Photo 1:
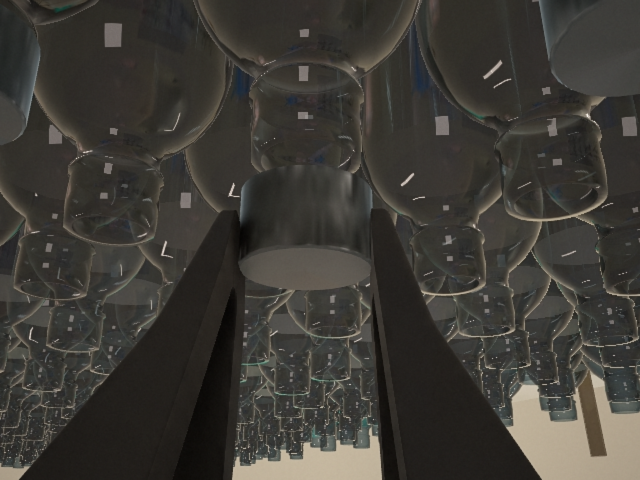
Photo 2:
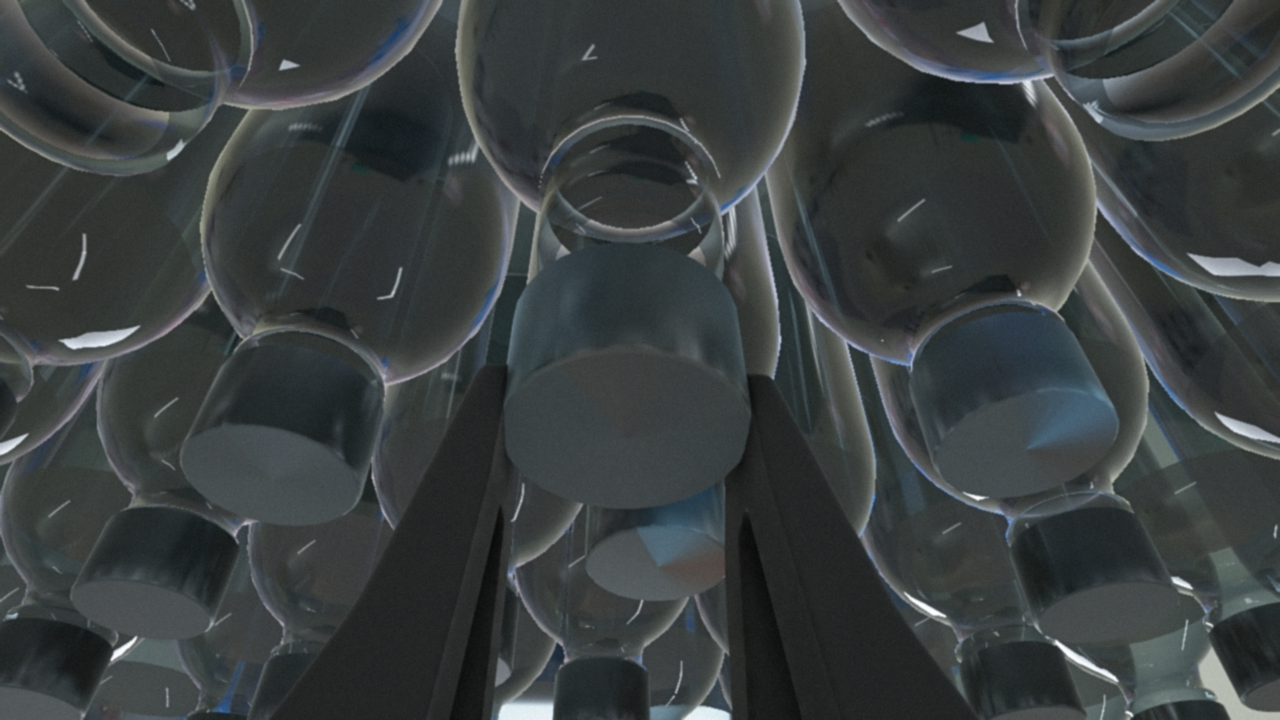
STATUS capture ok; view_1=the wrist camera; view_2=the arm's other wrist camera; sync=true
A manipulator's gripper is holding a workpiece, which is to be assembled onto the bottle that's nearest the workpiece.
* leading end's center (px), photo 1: [306, 195]
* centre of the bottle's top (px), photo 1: [306, 162]
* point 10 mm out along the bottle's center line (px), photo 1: [305, 203]
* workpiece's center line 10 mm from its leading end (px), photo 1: [306, 239]
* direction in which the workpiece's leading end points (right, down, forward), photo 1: [0.00, -0.93, 0.37]
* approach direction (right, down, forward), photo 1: [0.00, -0.93, 0.38]
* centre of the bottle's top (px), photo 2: [630, 275]
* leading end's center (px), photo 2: [626, 332]
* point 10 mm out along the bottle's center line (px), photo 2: [629, 327]
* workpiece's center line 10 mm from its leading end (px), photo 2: [626, 392]
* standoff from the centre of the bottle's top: 9.1 mm
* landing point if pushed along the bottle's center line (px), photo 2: [626, 285]
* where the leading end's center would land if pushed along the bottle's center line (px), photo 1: [307, 158]

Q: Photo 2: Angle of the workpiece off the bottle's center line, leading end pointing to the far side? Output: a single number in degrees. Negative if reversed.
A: 1

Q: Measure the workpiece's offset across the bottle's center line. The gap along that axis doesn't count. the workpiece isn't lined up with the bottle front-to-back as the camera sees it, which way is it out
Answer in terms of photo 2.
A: back, away from the camera

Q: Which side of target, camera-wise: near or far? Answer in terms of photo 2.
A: Far.
